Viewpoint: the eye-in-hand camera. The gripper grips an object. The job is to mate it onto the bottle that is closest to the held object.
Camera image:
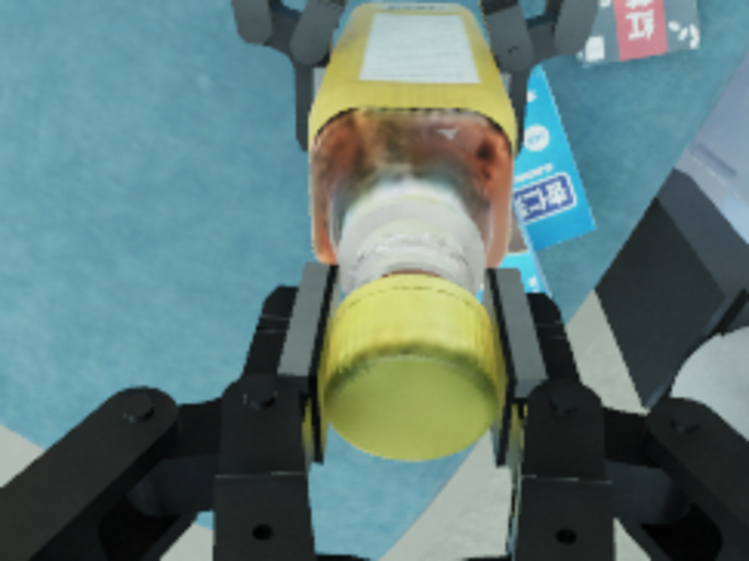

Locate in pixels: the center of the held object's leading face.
(411, 332)

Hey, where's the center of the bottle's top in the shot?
(411, 314)

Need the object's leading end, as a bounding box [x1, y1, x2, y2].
[331, 271, 491, 385]

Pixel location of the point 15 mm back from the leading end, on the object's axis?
(411, 388)

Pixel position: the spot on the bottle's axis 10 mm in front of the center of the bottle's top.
(411, 342)

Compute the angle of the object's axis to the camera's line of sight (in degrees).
44

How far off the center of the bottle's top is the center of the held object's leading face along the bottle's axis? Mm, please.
7 mm

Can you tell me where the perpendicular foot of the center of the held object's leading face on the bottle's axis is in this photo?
(411, 332)

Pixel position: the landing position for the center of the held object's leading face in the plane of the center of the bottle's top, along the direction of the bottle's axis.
(411, 314)

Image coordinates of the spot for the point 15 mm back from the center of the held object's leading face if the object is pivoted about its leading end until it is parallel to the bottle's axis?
(411, 379)

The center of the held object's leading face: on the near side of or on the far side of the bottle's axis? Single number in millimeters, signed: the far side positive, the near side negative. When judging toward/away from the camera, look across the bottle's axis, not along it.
0

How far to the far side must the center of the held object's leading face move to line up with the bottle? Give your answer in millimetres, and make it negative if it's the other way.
0

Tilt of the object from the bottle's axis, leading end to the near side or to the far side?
Near side

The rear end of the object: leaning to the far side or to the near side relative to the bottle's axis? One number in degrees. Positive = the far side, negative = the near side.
+8
